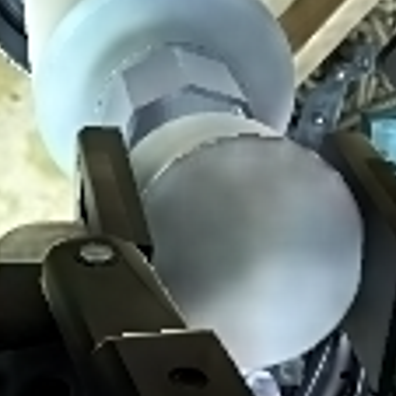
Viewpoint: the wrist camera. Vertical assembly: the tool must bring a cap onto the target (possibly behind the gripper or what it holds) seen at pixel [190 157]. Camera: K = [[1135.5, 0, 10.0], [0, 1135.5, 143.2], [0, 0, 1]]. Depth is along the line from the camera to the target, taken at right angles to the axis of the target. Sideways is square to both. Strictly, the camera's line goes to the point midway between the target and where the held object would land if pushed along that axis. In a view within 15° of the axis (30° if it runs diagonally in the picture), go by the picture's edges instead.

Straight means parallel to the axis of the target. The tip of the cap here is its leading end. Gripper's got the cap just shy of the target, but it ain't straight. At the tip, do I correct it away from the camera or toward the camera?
Toward

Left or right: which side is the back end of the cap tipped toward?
Right
